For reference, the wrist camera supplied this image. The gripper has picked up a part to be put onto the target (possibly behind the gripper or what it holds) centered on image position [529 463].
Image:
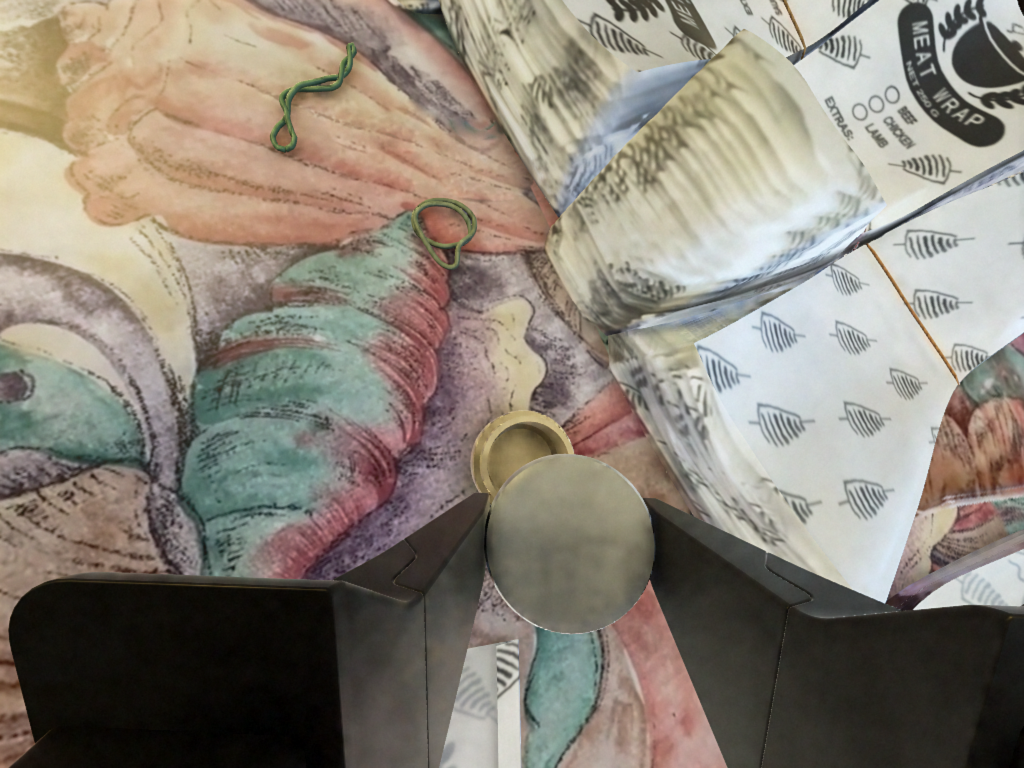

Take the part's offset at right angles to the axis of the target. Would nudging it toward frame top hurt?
No
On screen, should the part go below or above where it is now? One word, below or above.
above
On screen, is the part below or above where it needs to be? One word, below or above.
below
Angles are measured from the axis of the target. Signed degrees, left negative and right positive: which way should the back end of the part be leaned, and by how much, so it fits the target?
+11°
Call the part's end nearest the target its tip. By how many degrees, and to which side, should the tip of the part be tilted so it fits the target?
11° to the left
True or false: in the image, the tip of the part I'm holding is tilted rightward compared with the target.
True
